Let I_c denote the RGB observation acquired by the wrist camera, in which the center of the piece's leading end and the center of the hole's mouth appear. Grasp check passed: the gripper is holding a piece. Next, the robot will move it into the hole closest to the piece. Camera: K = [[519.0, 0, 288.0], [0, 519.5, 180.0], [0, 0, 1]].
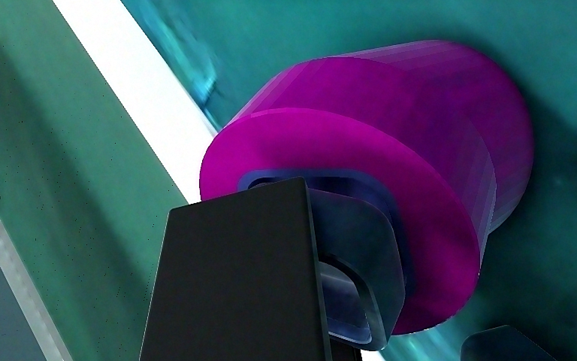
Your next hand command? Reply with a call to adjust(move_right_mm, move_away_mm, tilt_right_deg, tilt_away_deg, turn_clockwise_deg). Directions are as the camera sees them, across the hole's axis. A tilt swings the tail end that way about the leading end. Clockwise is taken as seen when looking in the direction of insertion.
adjust(-1.0, 9.4, 0, -10, -7)

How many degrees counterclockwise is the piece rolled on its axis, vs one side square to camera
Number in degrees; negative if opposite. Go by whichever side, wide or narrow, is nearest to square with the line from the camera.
+29

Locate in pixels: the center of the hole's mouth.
(324, 238)

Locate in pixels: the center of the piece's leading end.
(334, 230)

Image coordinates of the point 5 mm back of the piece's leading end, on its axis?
(323, 250)

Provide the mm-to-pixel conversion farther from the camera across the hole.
2.9

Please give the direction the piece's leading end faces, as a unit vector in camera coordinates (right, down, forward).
[0.46, -0.70, 0.55]

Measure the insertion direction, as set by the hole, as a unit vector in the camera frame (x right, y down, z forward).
[0.42, -0.59, 0.69]

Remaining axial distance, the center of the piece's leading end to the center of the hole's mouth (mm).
4.9 mm

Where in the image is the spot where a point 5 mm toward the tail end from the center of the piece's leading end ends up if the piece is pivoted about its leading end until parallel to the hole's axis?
(325, 247)

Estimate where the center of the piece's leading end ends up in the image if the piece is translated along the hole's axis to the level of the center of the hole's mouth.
(342, 215)

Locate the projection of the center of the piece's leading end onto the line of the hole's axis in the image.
(316, 253)
